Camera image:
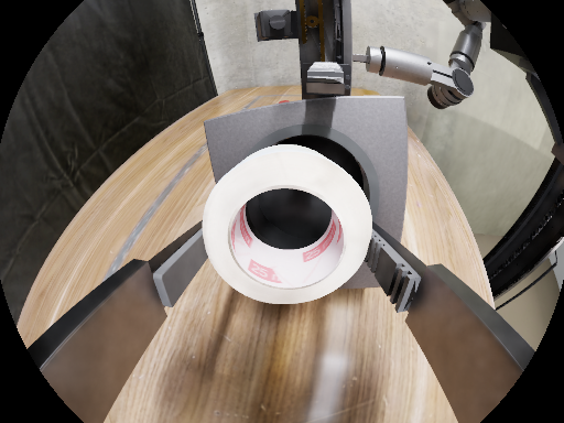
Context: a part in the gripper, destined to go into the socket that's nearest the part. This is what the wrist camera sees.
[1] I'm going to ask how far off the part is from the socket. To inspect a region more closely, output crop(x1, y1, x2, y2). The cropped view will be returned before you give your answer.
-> crop(150, 20, 420, 290)
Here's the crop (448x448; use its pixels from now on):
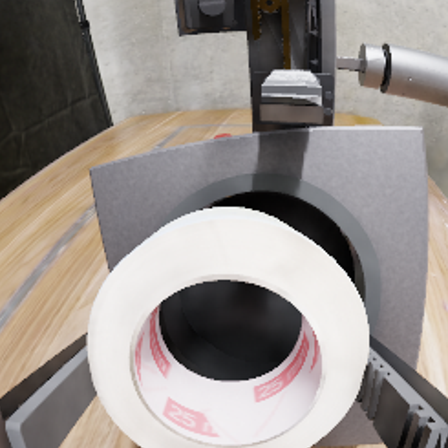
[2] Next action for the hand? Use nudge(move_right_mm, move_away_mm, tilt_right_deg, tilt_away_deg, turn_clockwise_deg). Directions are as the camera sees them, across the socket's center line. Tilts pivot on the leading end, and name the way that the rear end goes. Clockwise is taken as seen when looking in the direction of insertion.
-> nudge(7.2, -6.6, -9, 3, 0)
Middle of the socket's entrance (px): (257,301)
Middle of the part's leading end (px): (225,319)
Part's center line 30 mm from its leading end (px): (224,374)
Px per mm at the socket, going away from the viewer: 3.0
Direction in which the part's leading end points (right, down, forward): [0.03, -0.40, 0.92]
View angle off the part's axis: 23.6°
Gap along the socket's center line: 7 mm
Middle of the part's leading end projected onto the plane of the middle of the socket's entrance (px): (229,311)
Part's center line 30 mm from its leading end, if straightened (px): (200,373)
